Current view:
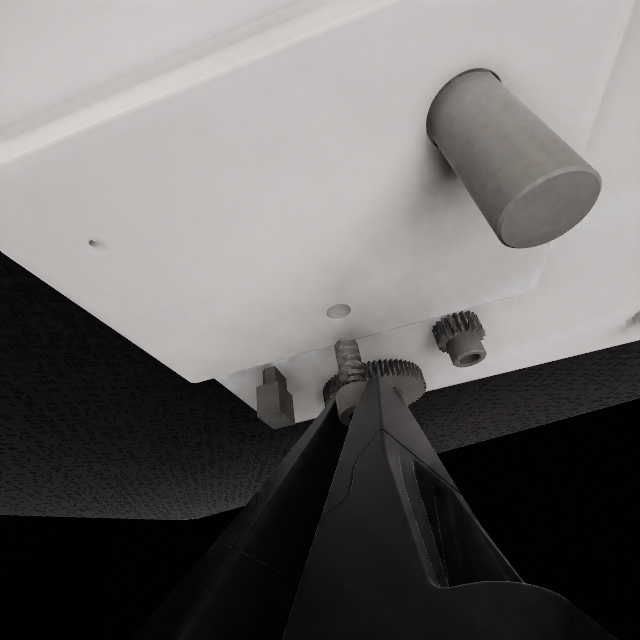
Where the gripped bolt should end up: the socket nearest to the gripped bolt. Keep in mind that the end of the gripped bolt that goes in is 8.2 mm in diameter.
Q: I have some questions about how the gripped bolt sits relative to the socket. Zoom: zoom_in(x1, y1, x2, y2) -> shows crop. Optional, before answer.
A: zoom_in(230, 250, 420, 440)
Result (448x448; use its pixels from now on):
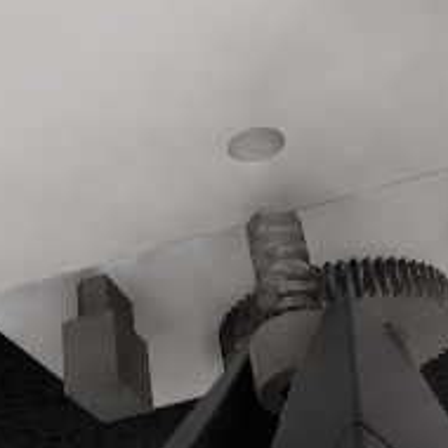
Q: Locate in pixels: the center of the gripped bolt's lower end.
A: [273, 225]
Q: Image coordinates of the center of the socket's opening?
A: [256, 146]
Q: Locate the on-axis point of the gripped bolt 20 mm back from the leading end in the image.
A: [297, 336]
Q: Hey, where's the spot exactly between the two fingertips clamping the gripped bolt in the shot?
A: [317, 336]
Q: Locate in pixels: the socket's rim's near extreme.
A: [252, 129]
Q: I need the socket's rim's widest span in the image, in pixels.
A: 57 px
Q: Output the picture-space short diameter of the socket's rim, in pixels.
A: 34 px
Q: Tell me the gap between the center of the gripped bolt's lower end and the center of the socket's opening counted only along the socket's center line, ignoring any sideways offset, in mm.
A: 14.9 mm
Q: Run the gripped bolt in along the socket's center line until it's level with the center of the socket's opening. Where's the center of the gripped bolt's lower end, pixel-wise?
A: [256, 146]
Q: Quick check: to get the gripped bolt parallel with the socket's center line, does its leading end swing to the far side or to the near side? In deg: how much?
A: near side, 11 degrees
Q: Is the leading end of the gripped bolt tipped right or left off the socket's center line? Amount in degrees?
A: 0 degrees
